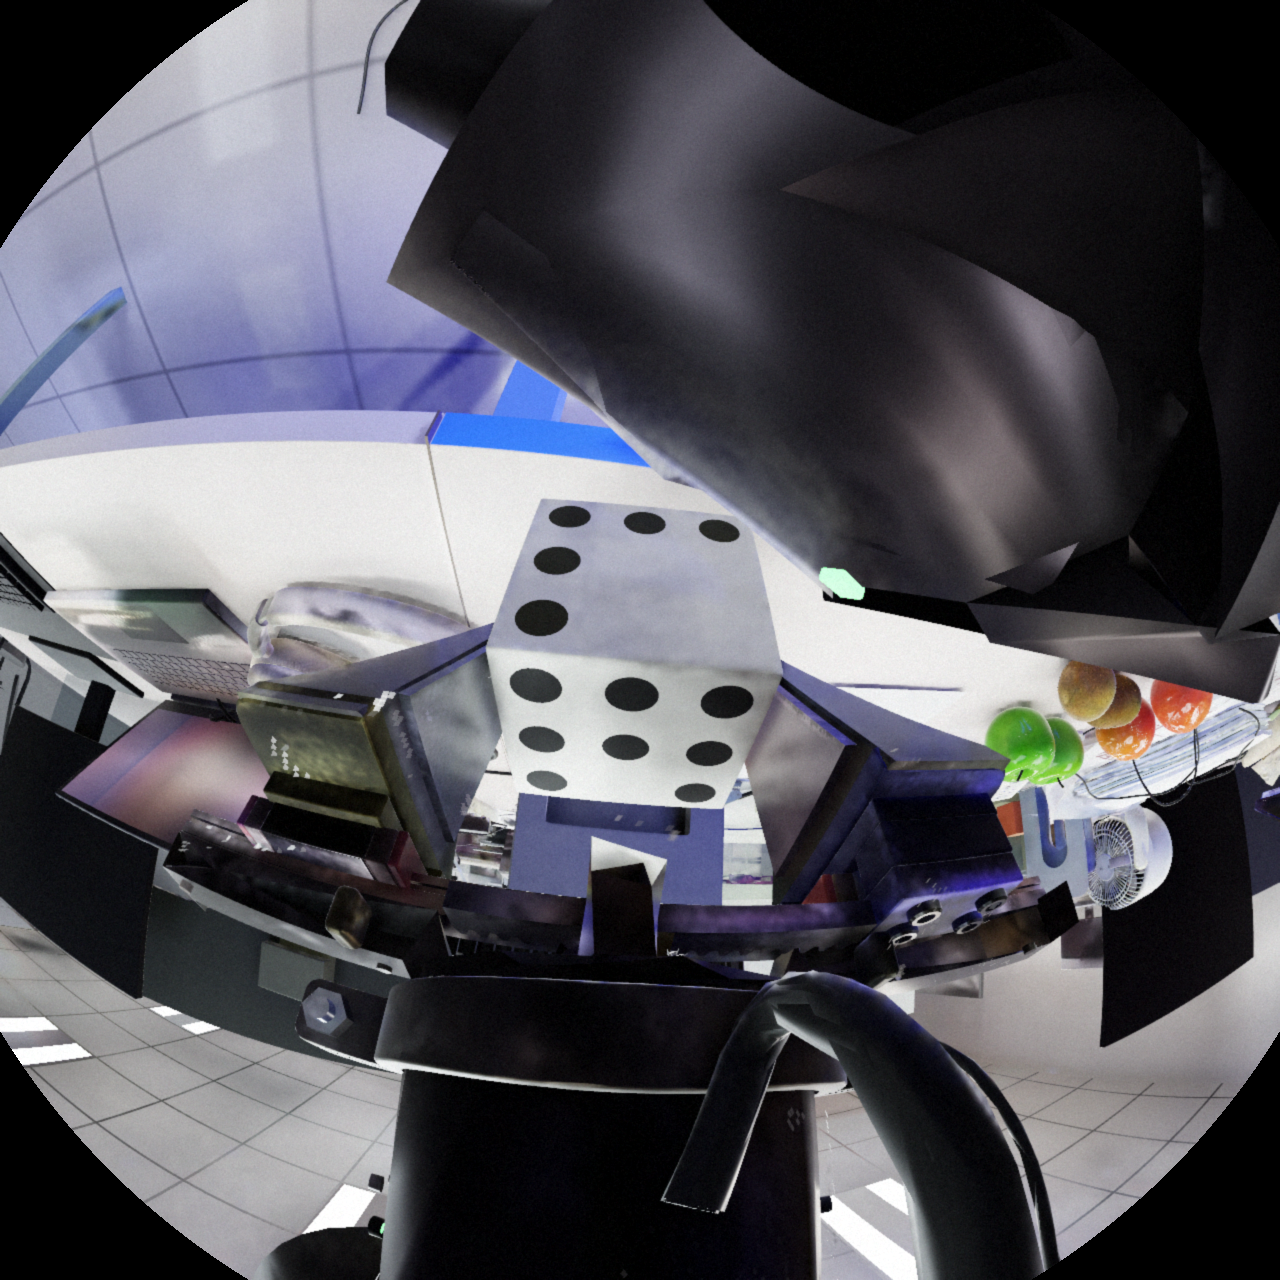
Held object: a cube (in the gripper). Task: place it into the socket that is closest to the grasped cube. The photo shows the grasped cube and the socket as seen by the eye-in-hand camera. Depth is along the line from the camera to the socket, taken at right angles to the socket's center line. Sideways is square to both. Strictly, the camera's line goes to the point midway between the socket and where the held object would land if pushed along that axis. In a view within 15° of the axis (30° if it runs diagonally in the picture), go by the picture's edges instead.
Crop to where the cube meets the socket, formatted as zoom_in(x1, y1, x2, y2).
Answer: zoom_in(340, 400, 840, 900)
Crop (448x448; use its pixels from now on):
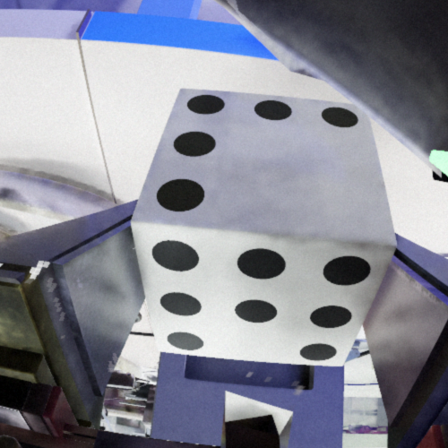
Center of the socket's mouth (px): [253, 323]
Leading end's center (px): [255, 287]
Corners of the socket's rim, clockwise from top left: [198, 257], [317, 271], [313, 390], [183, 378]
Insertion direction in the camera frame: [-0.15, 0.48, 0.87]
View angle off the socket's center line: 17°
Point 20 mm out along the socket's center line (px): [259, 311]
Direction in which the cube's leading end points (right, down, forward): [-0.08, 0.71, 0.70]
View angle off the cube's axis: 36°
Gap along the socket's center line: 76.3 mm
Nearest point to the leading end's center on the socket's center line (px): [280, 266]
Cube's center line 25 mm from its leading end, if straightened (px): [266, 258]
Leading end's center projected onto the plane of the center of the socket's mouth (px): [236, 338]

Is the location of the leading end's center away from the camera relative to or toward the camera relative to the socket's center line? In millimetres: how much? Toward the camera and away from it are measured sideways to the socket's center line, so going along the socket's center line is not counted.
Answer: Toward, 10.8 mm

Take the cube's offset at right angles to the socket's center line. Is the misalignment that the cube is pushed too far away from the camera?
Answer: No

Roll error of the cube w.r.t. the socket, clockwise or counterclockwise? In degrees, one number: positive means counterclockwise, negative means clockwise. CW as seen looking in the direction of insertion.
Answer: -1

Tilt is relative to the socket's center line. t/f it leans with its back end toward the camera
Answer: false

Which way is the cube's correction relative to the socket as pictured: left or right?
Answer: Right

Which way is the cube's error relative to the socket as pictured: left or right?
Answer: Left

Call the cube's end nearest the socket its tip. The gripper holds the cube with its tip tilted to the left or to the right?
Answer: The tip is tilted to the right.

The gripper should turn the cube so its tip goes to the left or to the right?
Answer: So the tip goes to the left.
